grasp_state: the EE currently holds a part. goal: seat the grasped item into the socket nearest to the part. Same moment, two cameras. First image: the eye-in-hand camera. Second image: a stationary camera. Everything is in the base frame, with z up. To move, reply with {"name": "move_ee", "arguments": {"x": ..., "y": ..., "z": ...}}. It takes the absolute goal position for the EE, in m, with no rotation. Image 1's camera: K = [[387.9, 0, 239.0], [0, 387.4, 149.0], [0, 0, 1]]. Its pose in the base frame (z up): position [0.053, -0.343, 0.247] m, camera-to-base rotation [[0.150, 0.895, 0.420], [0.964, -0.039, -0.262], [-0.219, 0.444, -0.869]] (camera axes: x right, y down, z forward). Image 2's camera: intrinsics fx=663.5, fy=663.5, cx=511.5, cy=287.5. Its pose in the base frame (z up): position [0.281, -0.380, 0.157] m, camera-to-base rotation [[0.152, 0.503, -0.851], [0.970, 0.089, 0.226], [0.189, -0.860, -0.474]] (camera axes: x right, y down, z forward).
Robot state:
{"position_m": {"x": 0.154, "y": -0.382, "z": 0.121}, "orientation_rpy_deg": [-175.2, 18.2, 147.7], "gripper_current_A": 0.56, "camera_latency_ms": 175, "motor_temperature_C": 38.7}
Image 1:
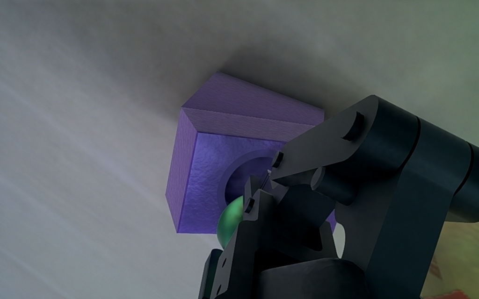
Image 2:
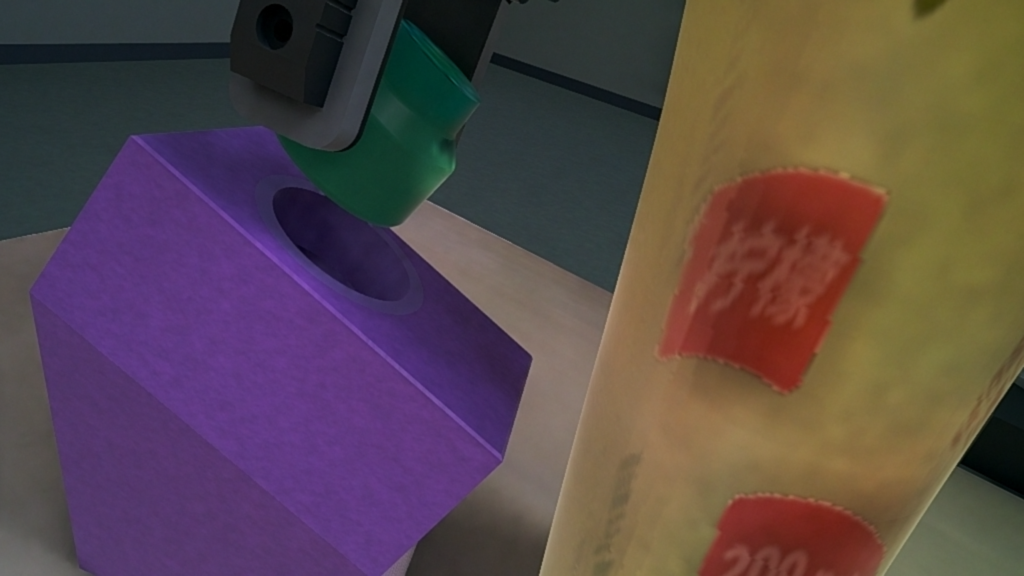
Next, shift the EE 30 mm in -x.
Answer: {"name": "move_ee", "arguments": {"x": 0.124, "y": -0.382, "z": 0.121}}

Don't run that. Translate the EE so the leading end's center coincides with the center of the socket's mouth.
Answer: {"name": "move_ee", "arguments": {"x": 0.148, "y": -0.380, "z": 0.102}}
